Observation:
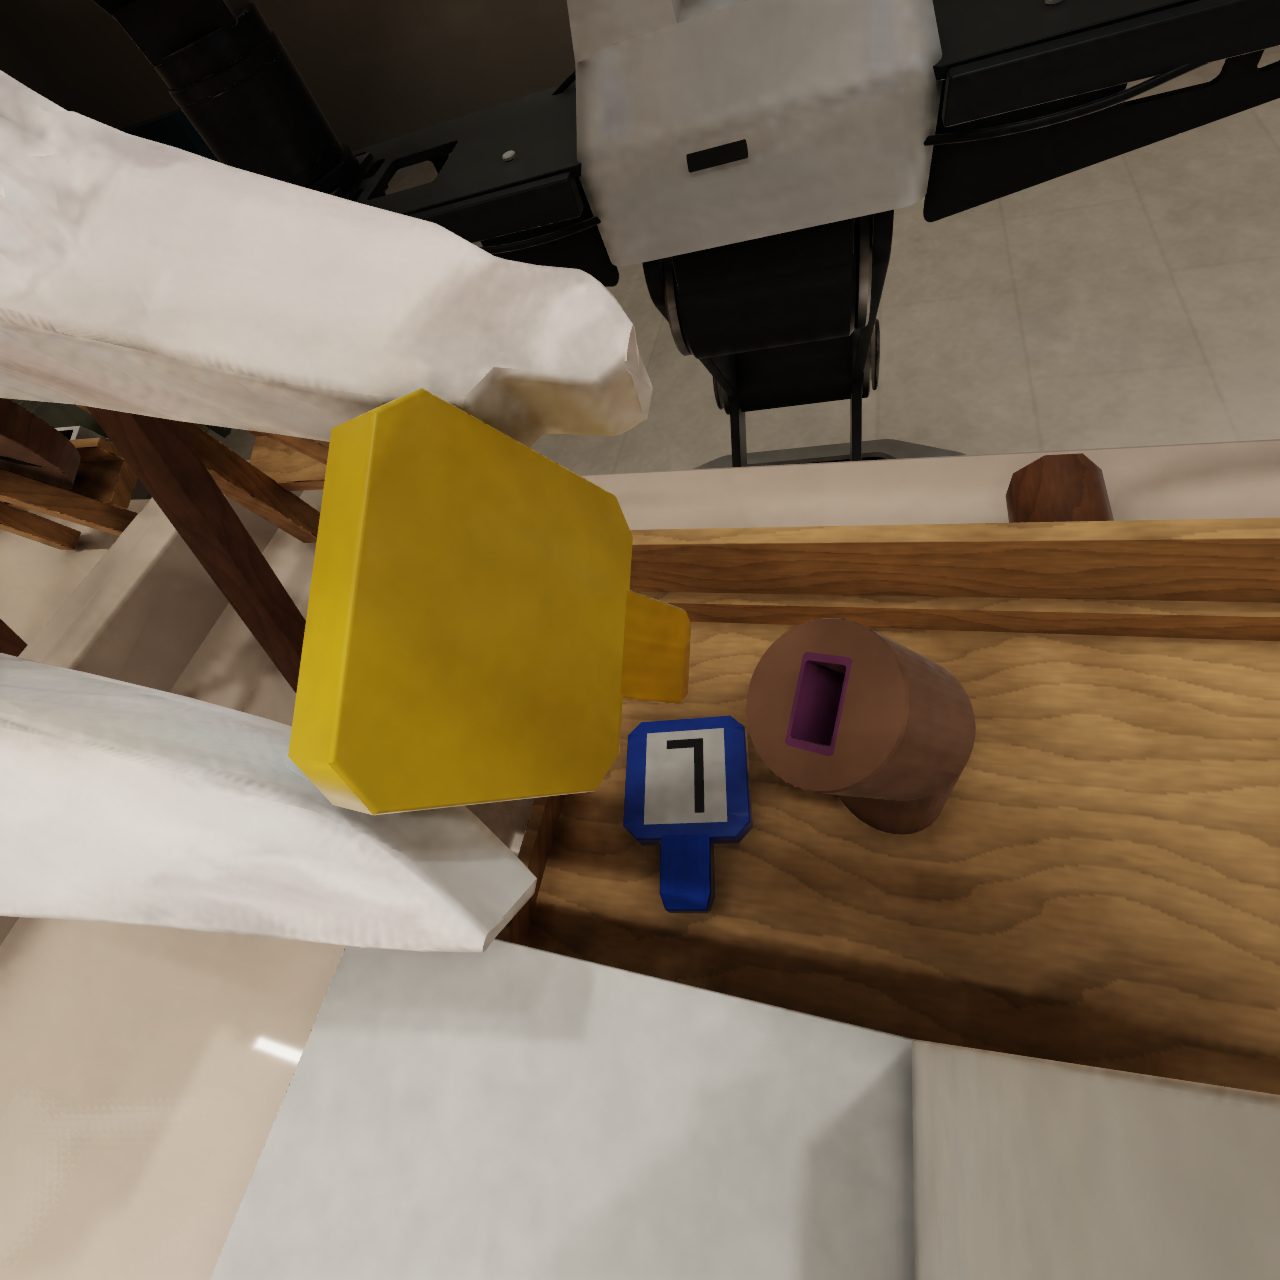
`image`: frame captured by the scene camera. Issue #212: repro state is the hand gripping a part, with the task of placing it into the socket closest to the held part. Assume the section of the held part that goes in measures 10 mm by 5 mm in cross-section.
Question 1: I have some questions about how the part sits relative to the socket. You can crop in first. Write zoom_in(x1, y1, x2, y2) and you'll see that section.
zoom_in(210, 220, 970, 980)
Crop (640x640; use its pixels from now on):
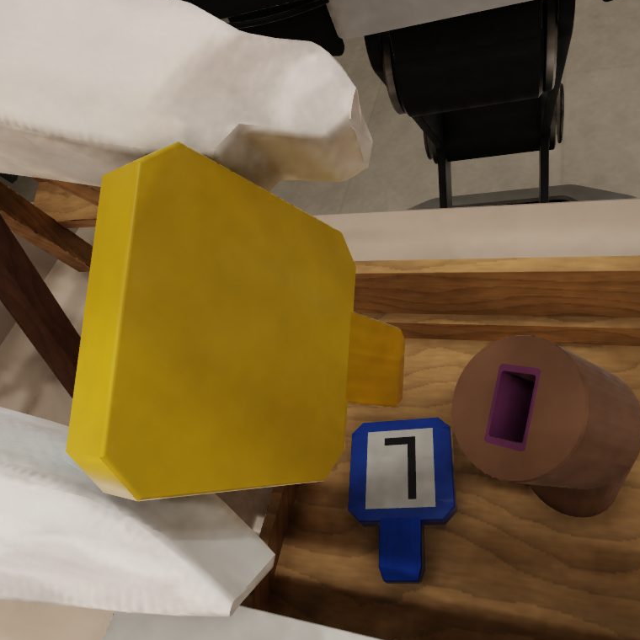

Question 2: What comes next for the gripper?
Swing the part's rear end 2° up in the image and 12° farther from the camera, pivoting on its leading end. Roll it 9° clockwise, as seen from its rear end. Shift the part 0.0021 m closer to the camera. Then guide it straight in.

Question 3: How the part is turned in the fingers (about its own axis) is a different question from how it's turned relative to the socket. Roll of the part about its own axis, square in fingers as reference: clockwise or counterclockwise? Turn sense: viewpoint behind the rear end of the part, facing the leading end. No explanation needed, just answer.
counterclockwise
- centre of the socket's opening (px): (511, 406)
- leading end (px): (394, 369)
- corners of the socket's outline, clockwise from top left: (501, 370), (536, 375), (522, 444), (488, 435)
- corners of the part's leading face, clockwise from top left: (383, 337), (409, 335), (406, 404), (379, 403)
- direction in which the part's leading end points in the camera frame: [0.57, 0.14, 0.81]

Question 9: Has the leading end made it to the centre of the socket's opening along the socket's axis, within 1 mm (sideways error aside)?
no
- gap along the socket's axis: 0.0270 m
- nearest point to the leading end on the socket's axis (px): (405, 374)
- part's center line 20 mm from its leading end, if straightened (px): (267, 331)
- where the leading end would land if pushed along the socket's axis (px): (501, 402)
